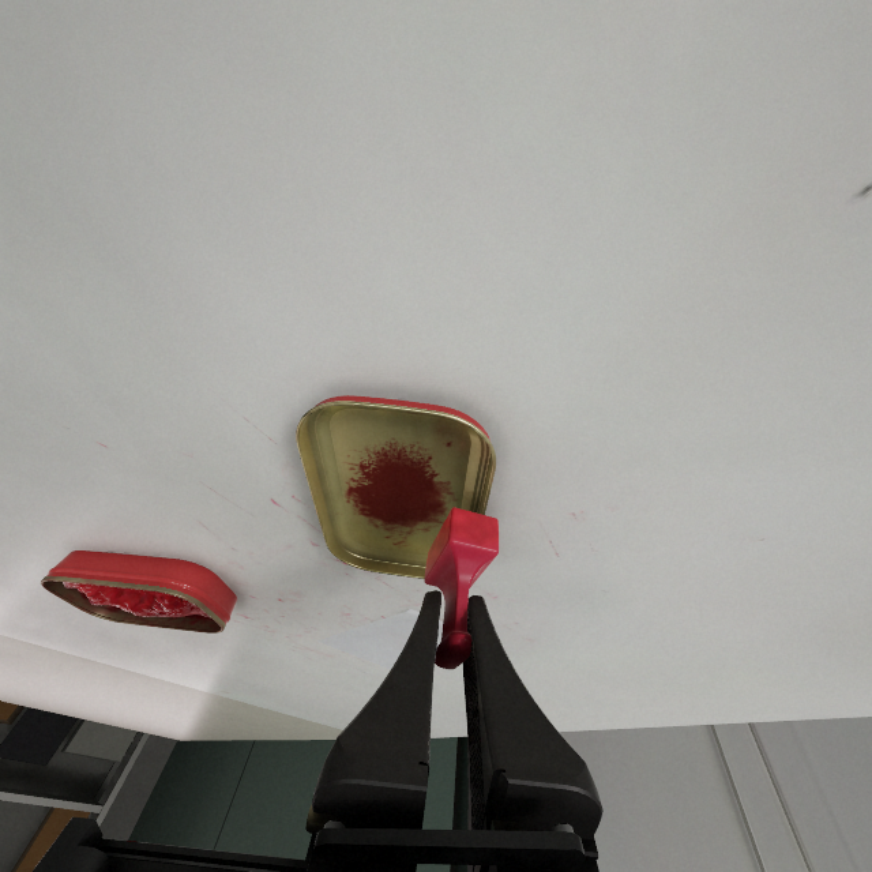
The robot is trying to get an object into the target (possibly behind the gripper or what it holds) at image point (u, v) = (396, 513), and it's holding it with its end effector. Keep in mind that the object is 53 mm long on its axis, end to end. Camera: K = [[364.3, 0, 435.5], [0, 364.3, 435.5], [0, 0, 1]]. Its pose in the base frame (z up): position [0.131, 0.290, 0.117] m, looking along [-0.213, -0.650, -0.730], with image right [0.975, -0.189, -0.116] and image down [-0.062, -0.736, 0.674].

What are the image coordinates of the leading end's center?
[460, 535]
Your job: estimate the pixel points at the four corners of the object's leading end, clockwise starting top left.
[452, 505], [499, 518], [468, 561], [427, 551]
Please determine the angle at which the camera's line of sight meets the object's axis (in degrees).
58°
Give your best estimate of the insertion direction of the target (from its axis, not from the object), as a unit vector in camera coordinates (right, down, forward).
[0.12, -0.67, 0.73]
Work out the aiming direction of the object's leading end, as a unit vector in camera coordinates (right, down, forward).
[0.11, -0.68, 0.73]
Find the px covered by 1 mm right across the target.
2.0
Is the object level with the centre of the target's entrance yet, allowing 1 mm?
no
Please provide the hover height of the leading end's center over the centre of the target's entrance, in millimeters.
10.7 mm
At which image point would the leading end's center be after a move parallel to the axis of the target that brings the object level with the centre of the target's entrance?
[462, 516]
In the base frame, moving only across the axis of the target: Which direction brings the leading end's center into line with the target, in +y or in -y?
+y
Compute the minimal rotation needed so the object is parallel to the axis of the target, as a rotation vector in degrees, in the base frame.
[0, 0, 0]
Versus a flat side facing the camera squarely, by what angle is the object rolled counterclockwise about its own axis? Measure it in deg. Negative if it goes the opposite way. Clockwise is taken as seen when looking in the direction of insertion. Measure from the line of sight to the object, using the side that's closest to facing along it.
-16
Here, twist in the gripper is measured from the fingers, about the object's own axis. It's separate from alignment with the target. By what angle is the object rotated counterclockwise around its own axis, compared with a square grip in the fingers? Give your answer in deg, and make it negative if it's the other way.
-13
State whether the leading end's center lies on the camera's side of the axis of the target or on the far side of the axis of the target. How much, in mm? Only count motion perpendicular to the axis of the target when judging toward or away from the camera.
camera's side, 5.9 mm
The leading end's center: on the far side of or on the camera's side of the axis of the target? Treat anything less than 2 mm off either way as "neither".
camera's side
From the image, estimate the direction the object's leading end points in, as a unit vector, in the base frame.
[0.00, 0.00, -1.00]
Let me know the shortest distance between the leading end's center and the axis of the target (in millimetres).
32.8 mm
